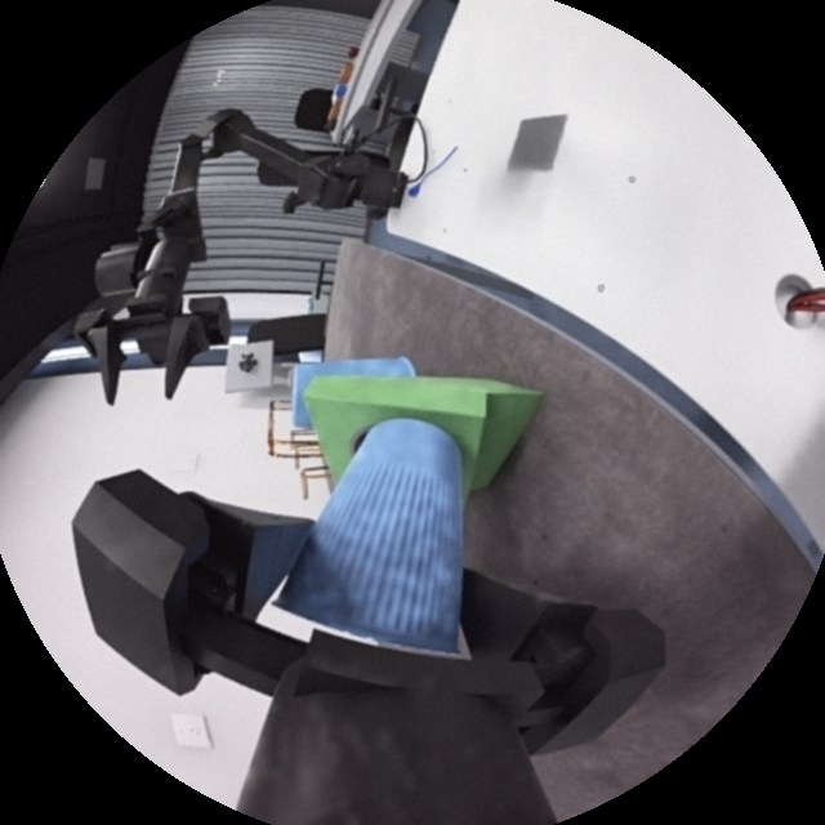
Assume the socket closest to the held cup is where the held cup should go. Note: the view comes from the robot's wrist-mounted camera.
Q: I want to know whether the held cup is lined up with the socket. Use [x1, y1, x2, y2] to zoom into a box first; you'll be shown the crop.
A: [220, 270, 660, 710]
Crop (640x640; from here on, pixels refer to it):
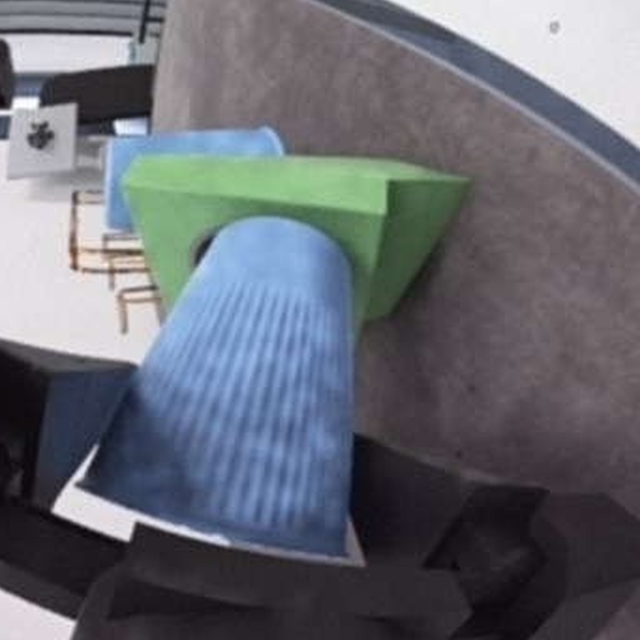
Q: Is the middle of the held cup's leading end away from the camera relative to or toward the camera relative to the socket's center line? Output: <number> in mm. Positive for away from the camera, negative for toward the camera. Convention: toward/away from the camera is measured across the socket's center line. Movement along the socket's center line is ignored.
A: -22.4
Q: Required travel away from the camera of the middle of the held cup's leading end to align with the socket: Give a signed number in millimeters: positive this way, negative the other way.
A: 22.4
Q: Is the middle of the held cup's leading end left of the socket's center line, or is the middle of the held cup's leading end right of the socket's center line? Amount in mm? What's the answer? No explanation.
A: 6.9 mm right
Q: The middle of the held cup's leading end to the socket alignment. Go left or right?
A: Left
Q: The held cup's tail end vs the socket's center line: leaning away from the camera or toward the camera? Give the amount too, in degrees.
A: 0.1° away
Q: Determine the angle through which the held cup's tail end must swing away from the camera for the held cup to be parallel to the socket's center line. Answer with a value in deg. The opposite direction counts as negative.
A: -0.1
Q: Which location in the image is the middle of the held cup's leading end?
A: [280, 264]
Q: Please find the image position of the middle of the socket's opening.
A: [260, 277]
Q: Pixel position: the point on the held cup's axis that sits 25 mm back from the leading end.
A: [267, 315]
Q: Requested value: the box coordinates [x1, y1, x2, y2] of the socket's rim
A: [194, 229, 328, 315]
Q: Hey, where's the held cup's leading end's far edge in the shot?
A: [269, 299]
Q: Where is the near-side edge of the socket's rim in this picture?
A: [271, 233]
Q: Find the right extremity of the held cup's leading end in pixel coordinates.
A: [347, 281]
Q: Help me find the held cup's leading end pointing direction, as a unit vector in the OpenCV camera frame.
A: [0.20, -0.69, 0.70]
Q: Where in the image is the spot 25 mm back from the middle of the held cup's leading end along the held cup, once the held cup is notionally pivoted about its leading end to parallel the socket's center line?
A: [267, 315]
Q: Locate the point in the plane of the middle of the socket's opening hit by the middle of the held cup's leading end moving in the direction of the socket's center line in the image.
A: [283, 251]
